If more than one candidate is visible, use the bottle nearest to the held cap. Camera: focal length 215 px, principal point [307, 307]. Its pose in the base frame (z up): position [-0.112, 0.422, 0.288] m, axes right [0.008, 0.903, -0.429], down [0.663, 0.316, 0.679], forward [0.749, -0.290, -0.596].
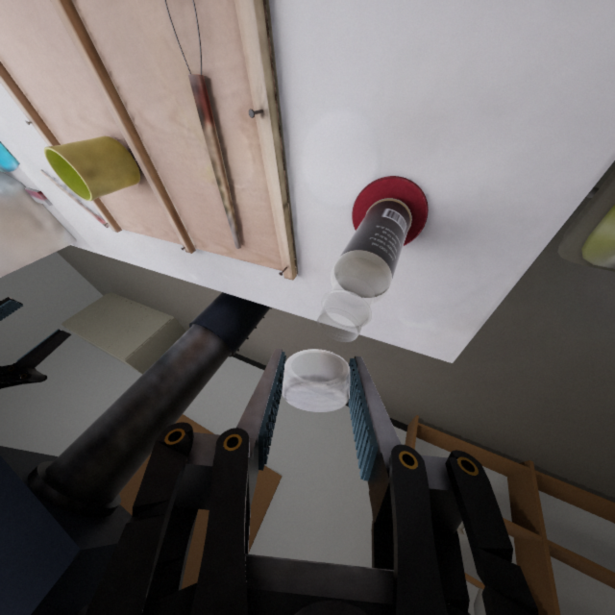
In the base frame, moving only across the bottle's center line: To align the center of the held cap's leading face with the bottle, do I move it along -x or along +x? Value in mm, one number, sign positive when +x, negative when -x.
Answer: -2
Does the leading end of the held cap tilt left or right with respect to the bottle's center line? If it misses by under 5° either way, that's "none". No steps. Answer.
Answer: Left
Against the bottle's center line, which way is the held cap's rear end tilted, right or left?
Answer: Right
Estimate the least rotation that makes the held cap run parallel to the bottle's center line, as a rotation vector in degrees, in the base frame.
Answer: [20, 7, 0]
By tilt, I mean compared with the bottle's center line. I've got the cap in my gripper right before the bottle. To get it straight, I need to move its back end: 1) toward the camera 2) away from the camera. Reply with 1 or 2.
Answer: 2
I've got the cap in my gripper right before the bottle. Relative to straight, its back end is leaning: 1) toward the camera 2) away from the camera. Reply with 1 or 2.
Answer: 1
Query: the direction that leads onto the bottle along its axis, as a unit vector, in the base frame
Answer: [0.00, 0.00, -1.00]
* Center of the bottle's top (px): [338, 325]
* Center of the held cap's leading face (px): [317, 368]
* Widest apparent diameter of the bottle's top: 45 px
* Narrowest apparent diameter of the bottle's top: 26 px
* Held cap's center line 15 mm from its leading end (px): [315, 390]
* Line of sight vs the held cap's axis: 57°
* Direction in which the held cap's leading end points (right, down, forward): [0.09, -0.66, 0.75]
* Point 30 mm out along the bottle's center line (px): [322, 357]
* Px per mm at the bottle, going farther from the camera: 0.8
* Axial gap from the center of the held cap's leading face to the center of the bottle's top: 38 mm
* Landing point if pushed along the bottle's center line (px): [337, 326]
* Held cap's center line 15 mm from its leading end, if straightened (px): [307, 389]
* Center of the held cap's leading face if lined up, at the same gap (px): [318, 367]
